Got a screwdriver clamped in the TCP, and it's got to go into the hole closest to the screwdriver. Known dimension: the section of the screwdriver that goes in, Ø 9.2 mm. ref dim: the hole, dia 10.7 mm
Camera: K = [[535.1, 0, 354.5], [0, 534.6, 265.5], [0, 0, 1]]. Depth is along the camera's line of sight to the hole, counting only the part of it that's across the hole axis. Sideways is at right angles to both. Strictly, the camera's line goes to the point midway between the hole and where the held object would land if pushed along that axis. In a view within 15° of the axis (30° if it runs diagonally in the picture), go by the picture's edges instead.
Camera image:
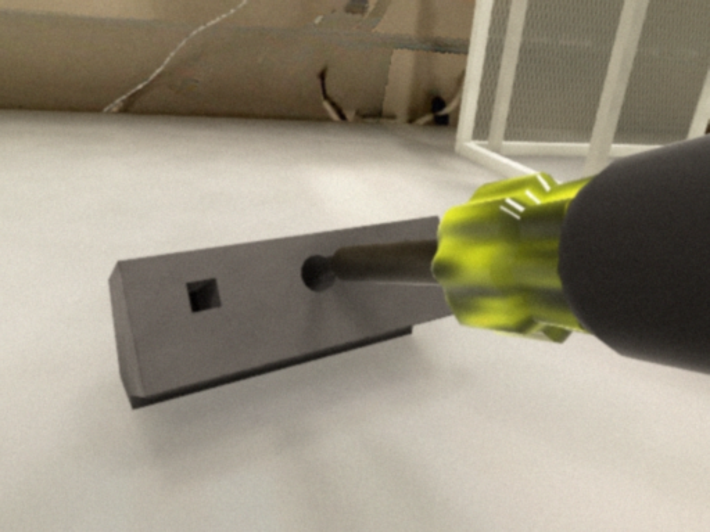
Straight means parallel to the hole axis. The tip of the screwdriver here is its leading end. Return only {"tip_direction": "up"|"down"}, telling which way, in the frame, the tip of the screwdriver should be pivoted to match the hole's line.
{"tip_direction": "down"}
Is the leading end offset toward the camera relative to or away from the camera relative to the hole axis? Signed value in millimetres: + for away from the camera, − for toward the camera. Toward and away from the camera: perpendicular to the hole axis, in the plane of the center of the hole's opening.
1.1
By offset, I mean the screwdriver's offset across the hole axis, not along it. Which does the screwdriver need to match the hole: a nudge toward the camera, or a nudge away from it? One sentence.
It needs a nudge toward the camera.
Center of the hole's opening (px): [318, 273]
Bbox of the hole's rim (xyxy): [301, 254, 335, 292]
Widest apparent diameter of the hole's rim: 38 px
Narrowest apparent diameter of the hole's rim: 34 px
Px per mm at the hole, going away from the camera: 3.2
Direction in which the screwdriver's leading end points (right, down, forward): [-0.50, 0.01, 0.87]
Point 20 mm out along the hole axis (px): [353, 259]
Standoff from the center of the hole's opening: 1.3 mm
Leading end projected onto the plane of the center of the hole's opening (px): [319, 265]
